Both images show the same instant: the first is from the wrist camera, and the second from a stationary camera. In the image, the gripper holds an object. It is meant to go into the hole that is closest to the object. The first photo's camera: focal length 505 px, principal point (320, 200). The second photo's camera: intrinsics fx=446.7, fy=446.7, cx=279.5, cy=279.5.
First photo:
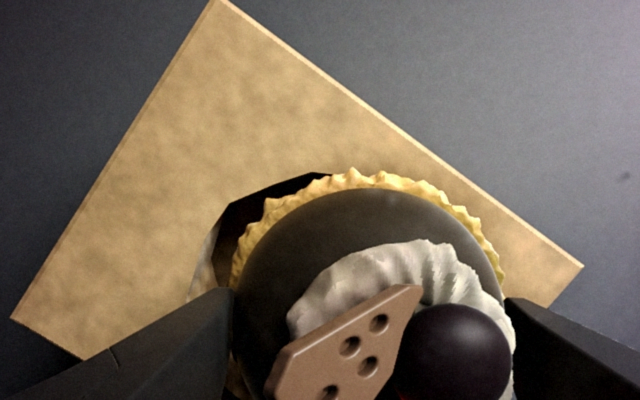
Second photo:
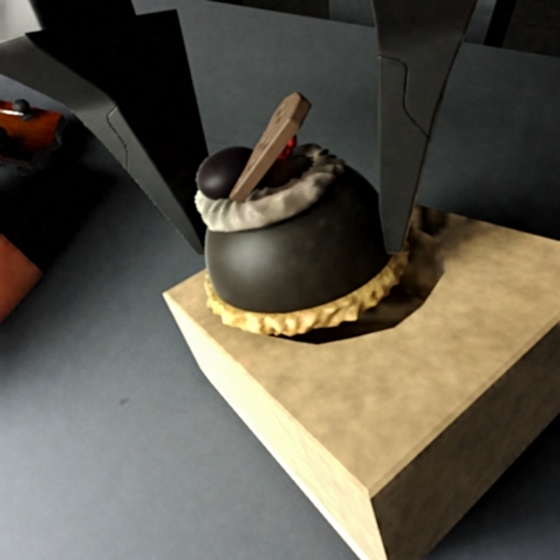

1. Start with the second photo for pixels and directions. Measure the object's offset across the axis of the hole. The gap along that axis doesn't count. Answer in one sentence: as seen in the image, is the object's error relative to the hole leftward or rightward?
Its error is leftward.
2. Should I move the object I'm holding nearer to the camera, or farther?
I should move it nearer.
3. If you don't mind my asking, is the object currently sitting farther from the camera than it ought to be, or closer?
farther
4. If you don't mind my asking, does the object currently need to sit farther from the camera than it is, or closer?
closer
